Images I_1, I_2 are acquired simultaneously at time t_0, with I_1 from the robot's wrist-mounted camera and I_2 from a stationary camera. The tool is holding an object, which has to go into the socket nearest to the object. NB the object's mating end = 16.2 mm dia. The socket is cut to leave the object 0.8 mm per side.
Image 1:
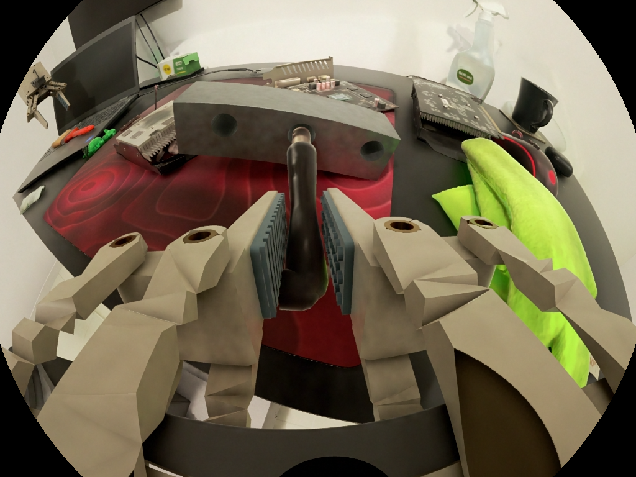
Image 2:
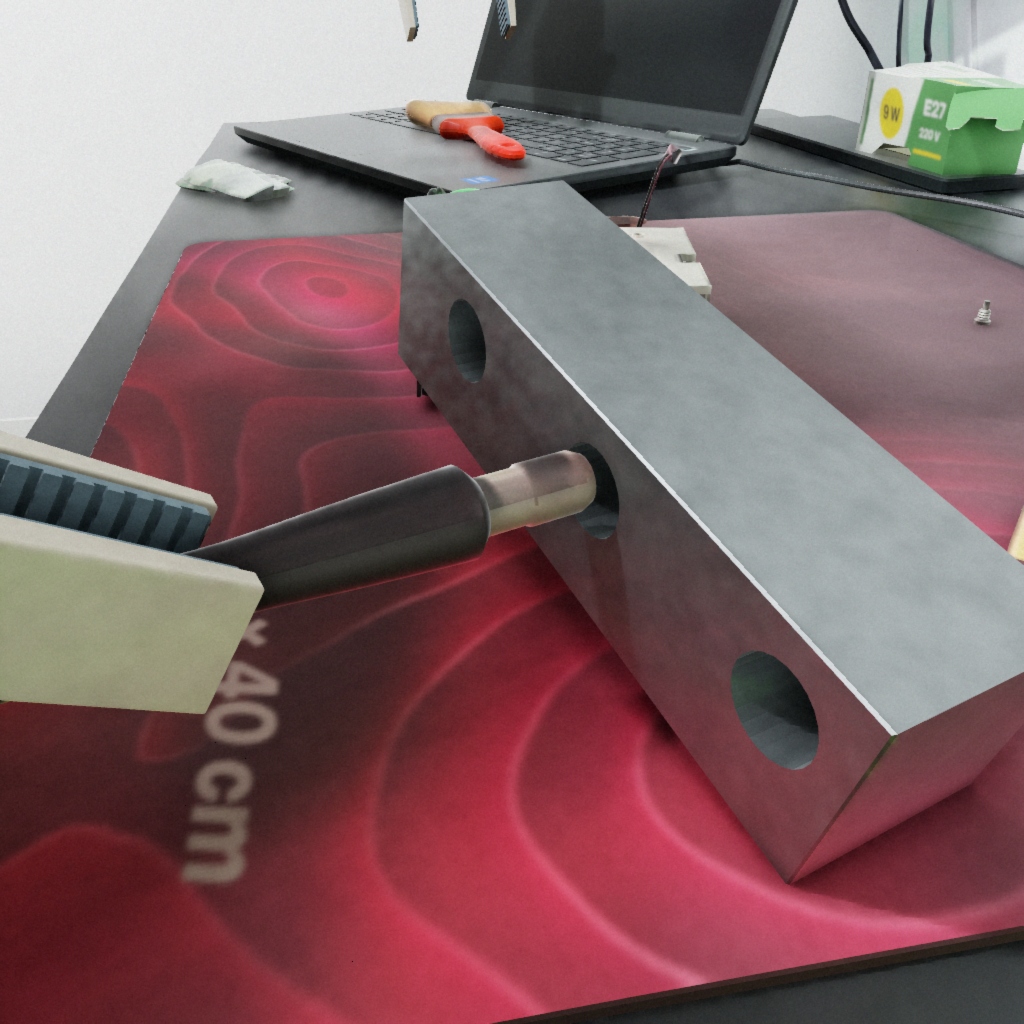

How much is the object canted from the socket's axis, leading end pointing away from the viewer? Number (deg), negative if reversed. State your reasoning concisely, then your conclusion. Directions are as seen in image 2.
If it were straight, the object would be seen about 61° from end-on
It's seen about 61° from end-on
Its rear end leans 61 - 61 = 0°
So: 0

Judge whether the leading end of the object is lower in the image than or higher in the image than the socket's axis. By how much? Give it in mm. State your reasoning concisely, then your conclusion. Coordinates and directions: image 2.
Leading end at (582, 478), socket at (590, 490)
Gap along the axis ≈ 1.9 mm
Pushed straight in, it lands at (590, 476)
Its miss has a component of 14.2 px toward the top of the picture
Scale that way ≈ 5.65 px/mm
Offset = 14.2 / 5.65 = 2.5 mm
So: 2.5 mm higher

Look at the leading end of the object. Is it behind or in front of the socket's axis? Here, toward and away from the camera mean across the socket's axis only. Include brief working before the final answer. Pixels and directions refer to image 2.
Image 2: leading end at (582, 478), socket at (590, 490)
Image 1: leading end at (301, 133), socket at (301, 135)
Let g be the gap along the axis, d the offset away from image 2's camera, and s the offset downward in image 2
s ≈ -2.5 mm
In image 2 it looks 0.9 mm out along the axis: 0.87 g + 0.49 d = 0.9
In image 1 it looks -0.2 mm across the axis (right is positive): -0.82 d + 0.57 s = -0.2
Solving: g = 1.9 mm, d = -1.5 mm
So: in front
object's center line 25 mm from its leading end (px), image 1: (301, 155)
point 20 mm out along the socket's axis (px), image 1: (301, 152)
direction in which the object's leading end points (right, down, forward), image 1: [-0.06, -0.82, 0.57]
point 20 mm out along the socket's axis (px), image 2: (490, 518)
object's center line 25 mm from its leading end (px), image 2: (453, 514)
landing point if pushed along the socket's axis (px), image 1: (301, 131)
